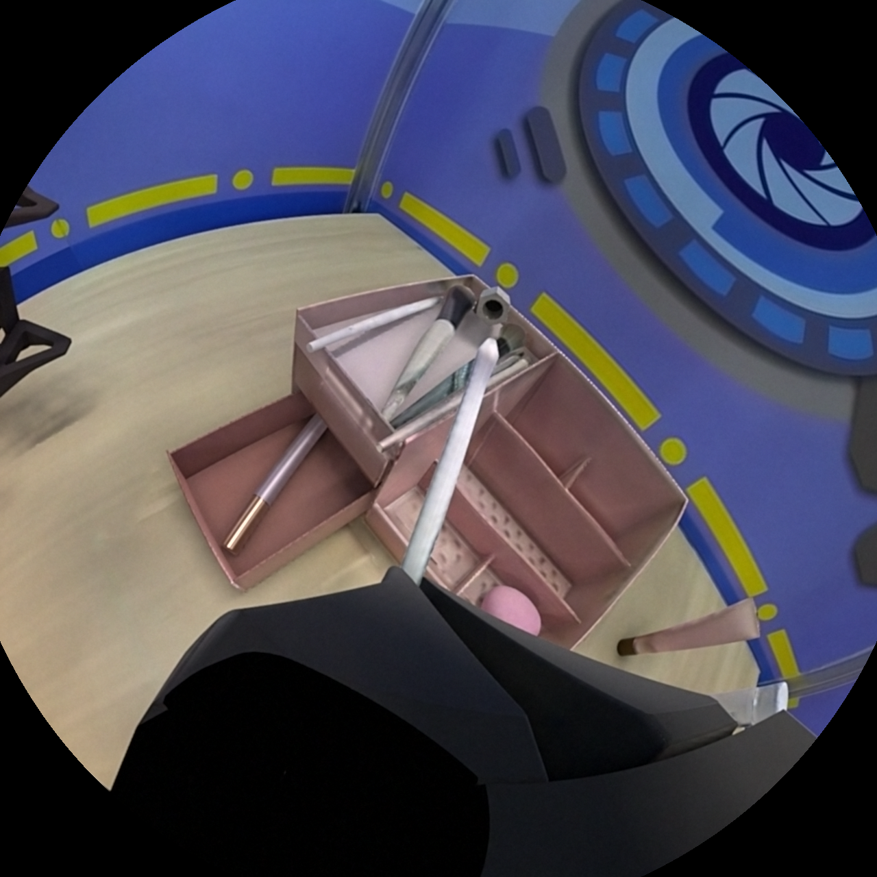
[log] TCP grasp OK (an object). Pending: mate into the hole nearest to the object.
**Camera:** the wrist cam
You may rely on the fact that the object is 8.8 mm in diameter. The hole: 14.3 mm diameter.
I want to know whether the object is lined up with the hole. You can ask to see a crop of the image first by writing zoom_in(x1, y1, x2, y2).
zoom_in(440, 300, 570, 430)
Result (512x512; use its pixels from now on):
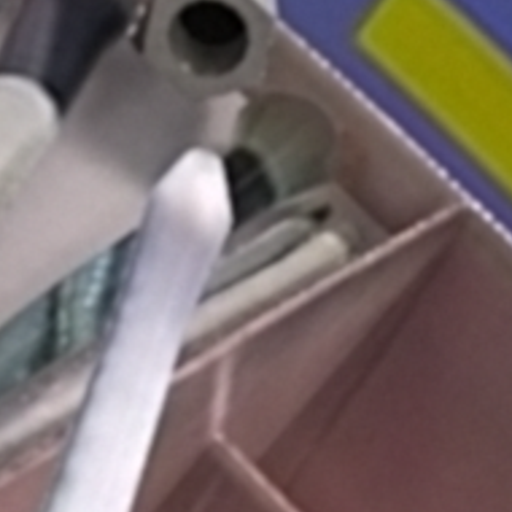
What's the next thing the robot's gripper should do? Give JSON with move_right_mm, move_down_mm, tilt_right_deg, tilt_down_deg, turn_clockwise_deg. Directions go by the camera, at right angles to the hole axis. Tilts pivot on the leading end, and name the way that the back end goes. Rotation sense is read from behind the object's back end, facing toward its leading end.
{"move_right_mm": -2.3, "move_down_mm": 2.6, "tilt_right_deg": 9, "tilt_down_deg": -26, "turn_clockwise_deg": 0}
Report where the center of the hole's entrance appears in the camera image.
[208, 37]
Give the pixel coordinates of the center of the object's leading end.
[203, 163]
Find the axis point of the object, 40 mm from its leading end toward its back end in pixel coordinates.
[98, 470]
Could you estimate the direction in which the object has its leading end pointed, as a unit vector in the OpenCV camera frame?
[0.31, -0.82, 0.48]
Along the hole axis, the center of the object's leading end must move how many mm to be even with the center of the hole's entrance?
Unclear when looking along the axis: roughly 73 to 97 mm. A side view would help.
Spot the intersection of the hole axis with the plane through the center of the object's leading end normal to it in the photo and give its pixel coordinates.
[179, 185]
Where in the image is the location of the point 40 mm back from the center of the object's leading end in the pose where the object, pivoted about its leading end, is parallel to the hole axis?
[182, 300]
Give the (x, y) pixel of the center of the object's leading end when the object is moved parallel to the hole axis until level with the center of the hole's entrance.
[222, 24]
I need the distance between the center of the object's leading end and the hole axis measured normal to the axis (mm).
3.4 mm
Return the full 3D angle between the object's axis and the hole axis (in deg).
28°
